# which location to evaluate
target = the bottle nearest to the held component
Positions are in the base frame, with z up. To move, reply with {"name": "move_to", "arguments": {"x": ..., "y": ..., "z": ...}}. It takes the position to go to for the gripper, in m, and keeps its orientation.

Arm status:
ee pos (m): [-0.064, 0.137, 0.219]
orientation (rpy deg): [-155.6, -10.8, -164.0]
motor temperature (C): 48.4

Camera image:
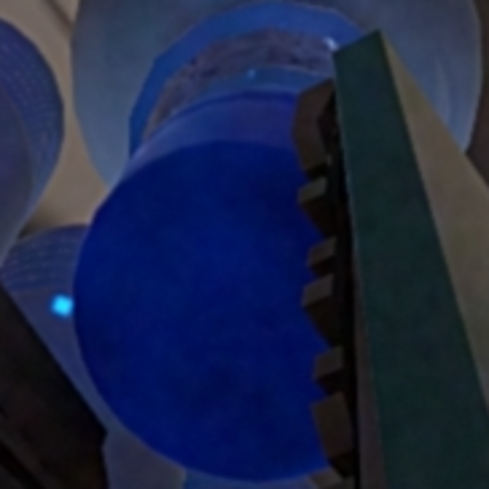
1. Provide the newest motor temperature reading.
48.4 C
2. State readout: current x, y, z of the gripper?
[-0.064, 0.137, 0.219]
